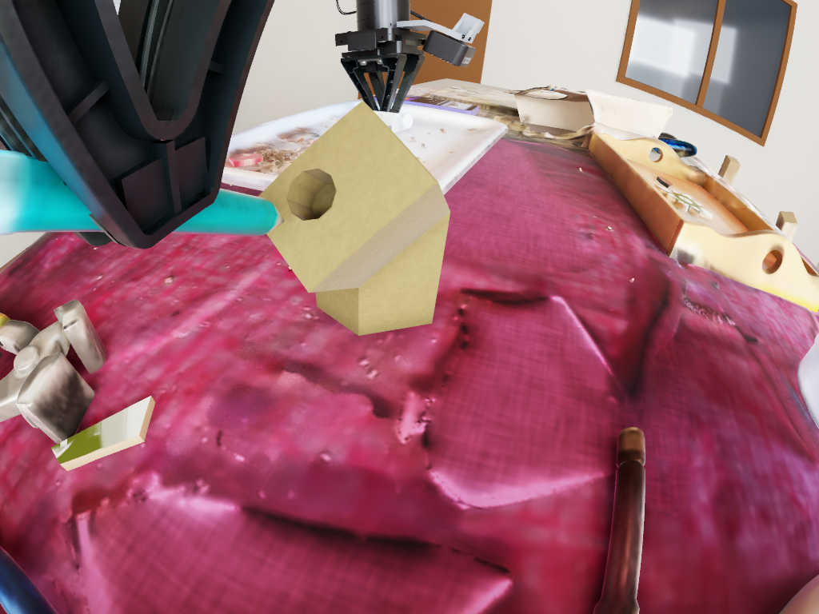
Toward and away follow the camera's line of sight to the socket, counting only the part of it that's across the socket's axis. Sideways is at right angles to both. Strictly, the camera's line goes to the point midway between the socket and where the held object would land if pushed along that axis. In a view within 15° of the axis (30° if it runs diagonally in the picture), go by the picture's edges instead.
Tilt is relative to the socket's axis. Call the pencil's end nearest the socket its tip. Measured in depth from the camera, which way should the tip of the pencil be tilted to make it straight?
Toward the camera
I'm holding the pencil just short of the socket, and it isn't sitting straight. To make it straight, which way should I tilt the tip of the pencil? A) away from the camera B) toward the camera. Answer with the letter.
B
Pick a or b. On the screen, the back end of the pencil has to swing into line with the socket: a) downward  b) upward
b
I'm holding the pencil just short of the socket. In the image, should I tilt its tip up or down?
Down
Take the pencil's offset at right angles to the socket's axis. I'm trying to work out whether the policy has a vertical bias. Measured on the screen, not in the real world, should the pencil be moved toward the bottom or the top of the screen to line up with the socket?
Top
